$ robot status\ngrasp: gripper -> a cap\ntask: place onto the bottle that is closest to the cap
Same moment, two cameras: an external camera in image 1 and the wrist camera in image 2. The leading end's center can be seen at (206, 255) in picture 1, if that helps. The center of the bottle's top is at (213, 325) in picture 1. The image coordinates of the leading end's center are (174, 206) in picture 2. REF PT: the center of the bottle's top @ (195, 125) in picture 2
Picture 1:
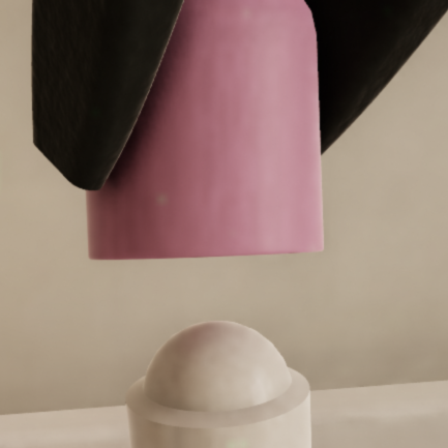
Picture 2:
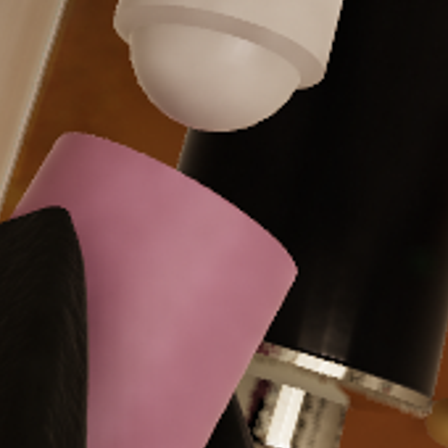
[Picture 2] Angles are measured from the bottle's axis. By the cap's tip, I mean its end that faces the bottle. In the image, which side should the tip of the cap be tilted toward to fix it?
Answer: Left
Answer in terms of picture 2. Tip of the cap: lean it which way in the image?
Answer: Left
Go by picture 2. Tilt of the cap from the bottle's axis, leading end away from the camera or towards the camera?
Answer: away
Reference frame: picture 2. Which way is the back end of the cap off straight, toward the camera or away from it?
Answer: Toward the camera, by 4°.
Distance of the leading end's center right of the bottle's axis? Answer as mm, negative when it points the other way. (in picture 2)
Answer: 0.2
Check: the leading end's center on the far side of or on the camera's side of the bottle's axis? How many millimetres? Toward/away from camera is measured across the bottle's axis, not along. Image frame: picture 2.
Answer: 0.5 mm to the far side
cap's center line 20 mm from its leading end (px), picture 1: (201, 124)
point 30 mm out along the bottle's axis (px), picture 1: (201, 136)
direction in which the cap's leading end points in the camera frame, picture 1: [0.04, 0.99, 0.14]
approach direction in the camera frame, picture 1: [0.05, 0.92, 0.38]
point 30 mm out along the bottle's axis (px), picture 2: (136, 338)
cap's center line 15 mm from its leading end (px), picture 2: (119, 302)
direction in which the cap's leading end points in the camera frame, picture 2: [0.51, -0.82, 0.26]
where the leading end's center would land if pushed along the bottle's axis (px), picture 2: (196, 126)
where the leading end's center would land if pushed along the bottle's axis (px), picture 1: (210, 326)
